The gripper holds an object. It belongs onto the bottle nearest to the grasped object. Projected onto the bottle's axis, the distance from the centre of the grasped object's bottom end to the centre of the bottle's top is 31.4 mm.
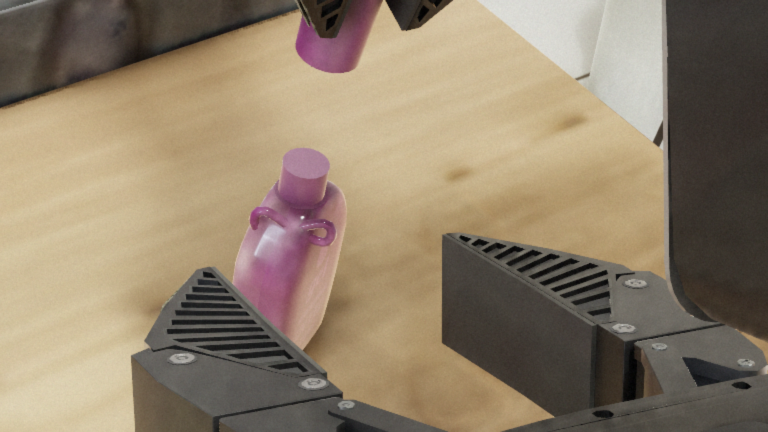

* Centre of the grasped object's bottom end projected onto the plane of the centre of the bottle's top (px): (308, 159)
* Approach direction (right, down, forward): [-0.17, 0.74, 0.66]
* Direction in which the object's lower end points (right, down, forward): [-0.27, 0.71, 0.65]
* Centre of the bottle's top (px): (306, 163)
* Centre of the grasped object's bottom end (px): (327, 53)
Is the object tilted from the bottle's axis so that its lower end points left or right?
Left
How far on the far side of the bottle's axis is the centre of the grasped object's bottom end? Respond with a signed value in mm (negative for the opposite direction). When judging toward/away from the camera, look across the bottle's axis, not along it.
1.6
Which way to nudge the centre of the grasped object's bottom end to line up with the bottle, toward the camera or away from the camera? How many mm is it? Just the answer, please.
1.6 mm toward
